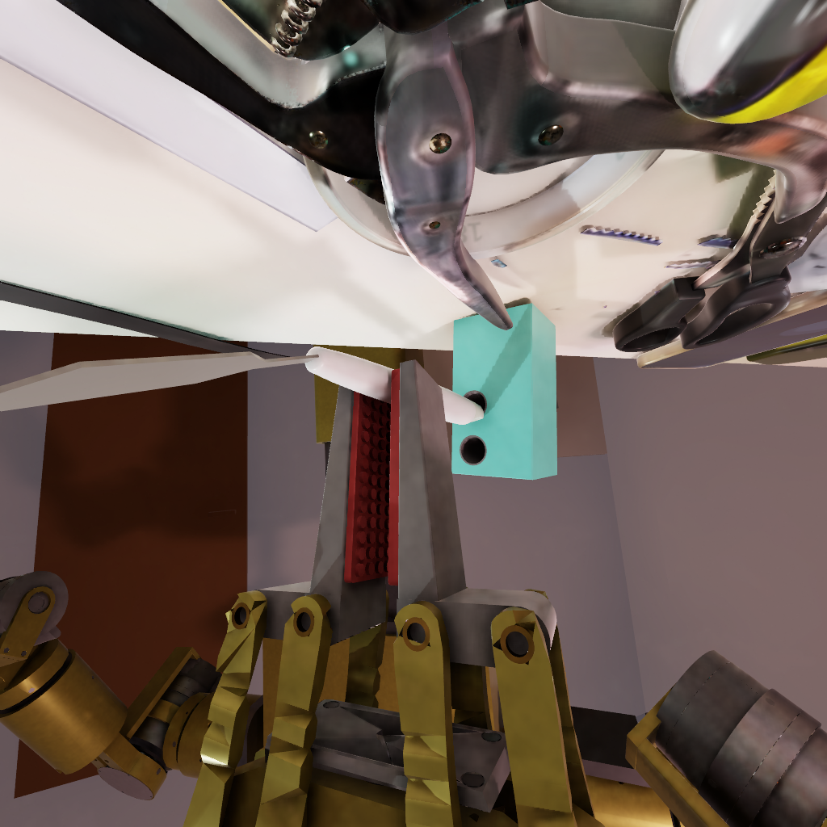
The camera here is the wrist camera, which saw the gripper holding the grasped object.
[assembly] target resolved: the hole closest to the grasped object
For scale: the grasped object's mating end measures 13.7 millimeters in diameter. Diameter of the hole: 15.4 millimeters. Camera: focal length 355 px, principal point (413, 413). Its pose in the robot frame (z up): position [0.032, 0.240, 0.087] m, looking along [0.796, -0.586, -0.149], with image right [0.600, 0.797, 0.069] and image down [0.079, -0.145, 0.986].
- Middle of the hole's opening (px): (473, 405)
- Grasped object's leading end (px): (475, 415)
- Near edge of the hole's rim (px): (485, 407)
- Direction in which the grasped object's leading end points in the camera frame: [0.42, 0.09, 0.90]
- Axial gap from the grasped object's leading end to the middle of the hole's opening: 0.8 mm
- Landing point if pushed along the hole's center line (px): (475, 415)
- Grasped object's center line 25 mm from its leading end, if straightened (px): (452, 412)
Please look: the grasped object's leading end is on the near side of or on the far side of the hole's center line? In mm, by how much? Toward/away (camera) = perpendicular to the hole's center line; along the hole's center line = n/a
3.0 mm to the near side
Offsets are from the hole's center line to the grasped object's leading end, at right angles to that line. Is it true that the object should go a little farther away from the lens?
Yes
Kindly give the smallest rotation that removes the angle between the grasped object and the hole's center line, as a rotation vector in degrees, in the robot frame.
[0, -1, 12]
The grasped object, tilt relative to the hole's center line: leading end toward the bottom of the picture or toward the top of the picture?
Down
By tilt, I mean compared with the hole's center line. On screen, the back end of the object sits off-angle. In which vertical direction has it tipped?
Up
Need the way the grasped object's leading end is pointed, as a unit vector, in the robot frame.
[0.98, -0.21, -0.01]
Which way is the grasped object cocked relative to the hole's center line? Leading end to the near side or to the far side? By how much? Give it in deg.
12° to the far side
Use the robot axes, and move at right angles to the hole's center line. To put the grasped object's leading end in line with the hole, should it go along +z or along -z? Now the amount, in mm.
6.4 mm -z
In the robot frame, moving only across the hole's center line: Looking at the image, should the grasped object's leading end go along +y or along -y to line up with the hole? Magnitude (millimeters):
1.1 mm -y
